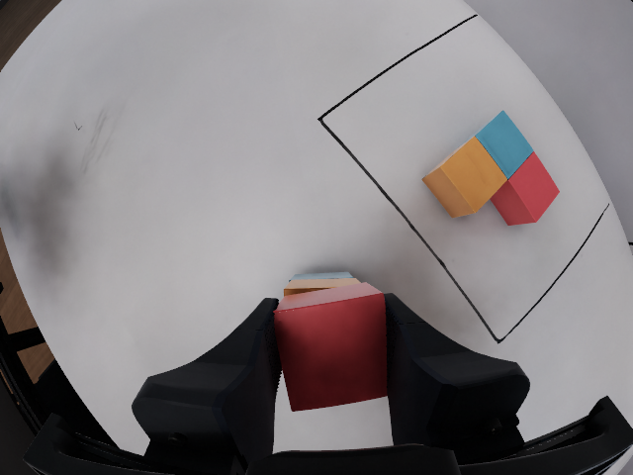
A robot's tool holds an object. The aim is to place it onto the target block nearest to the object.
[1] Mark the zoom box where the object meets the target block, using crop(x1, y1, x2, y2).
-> crop(220, 240, 410, 430)
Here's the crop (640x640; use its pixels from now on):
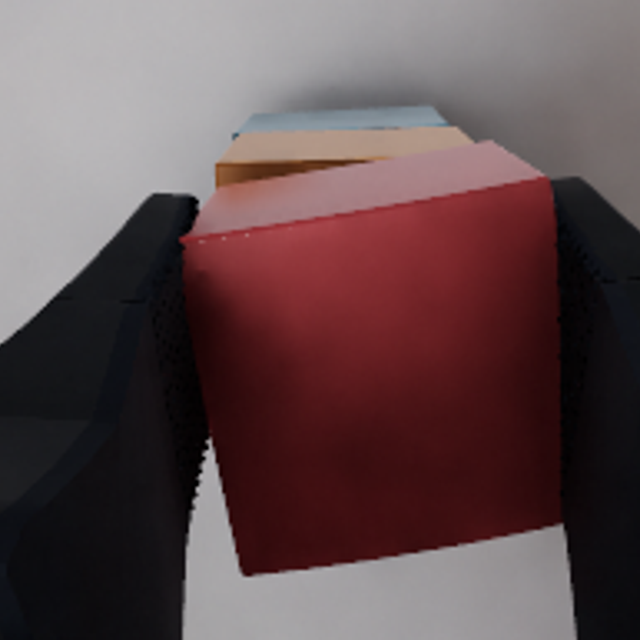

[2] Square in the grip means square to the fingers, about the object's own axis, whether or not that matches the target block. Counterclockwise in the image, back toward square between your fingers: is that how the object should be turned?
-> No

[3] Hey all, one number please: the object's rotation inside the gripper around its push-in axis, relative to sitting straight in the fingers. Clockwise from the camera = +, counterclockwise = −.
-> -8°

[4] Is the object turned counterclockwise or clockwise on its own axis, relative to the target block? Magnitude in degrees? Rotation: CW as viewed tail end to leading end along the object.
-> Counterclockwise, 8°

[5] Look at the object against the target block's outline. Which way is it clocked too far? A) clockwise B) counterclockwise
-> B

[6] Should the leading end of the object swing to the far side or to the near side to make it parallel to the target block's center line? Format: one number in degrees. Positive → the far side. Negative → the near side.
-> -1
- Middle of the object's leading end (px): [377, 299]
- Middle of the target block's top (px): [354, 293]
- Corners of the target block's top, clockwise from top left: [210, 160], [490, 152], [491, 413], [223, 420]
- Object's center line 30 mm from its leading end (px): [388, 365]
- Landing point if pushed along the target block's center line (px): [377, 294]
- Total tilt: 1°
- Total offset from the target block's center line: 3.3 mm
